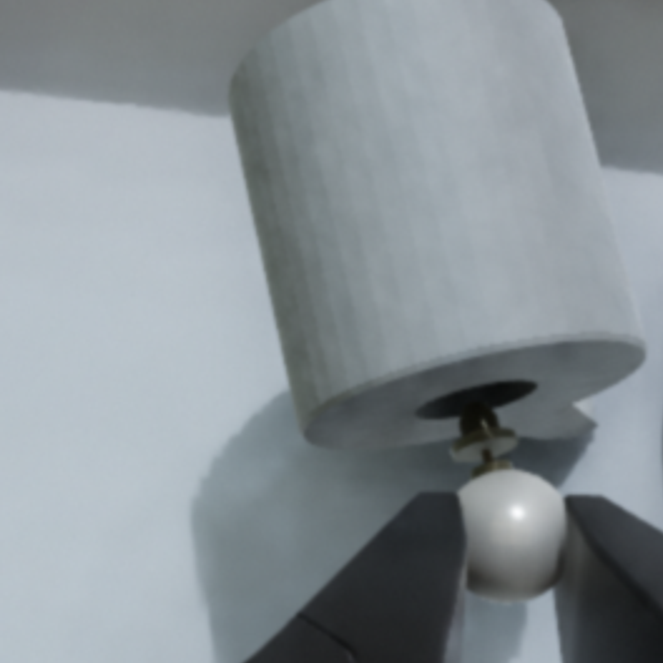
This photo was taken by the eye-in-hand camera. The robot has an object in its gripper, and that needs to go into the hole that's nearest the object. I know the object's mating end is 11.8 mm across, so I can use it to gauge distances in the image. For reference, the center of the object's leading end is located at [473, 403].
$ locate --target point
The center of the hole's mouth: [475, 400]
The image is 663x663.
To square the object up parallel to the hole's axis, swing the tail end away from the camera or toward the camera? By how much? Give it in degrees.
away, 7 degrees
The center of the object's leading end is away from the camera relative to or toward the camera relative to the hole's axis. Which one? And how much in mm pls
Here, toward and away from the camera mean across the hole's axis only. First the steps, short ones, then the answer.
Leading end at [473, 403], hole at [475, 400]
Gap along the axis ≈ 0.3 mm
Pushed straight in, it lands at [472, 400]
Its miss has a component of 1.0 px toward the camera
Scale that way ≈ 2.1 px/mm
Offset = 1.0 / 2.1 = 0.5 mm
Final answer: toward, 0.5 mm
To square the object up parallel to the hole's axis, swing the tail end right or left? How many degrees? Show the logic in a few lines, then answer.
Leading end at [473, 403]
20 mm back along its center line: [523, 596]
If it were straight, that would be at [520, 599]
The difference has a component of 4.0 px right
At about 10.36 px/mm, that's 4.0 / 10.36 = 0.4 mm
Its tail end leans asin(0.4 / 20) = 1° that way, so its leading end points left
Final answer: left, 1 degree
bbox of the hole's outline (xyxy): [414, 380, 536, 419]
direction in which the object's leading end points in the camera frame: [-0.24, -0.94, 0.25]
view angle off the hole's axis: 78 degrees
